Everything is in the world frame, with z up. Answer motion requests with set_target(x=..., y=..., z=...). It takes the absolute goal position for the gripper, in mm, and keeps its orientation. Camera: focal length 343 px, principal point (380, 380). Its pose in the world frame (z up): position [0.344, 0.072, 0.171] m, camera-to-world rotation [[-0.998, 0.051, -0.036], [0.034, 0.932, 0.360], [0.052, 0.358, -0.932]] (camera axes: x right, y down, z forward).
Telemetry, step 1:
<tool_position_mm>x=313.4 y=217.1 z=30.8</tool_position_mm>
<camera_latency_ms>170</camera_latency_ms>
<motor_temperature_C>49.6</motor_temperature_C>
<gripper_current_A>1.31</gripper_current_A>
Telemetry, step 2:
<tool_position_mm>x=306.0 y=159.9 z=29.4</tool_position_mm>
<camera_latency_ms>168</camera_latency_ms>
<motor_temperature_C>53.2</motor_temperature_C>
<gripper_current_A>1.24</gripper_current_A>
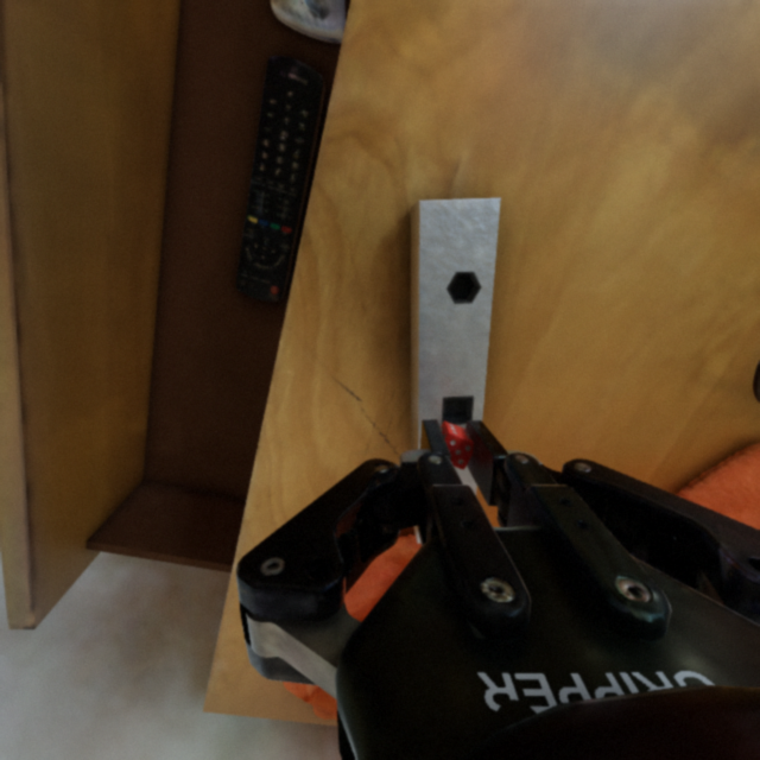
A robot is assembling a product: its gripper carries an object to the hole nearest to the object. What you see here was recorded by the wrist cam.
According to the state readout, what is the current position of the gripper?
x=306.0 y=159.9 z=29.4

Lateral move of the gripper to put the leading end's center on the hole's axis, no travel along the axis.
set_target(x=297.4, y=155.8, z=29.4)

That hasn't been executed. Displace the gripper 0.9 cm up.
set_target(x=306.0, y=159.9, z=38.4)

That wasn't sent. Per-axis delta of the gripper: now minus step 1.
x=-7.4 y=-57.2 z=-1.4
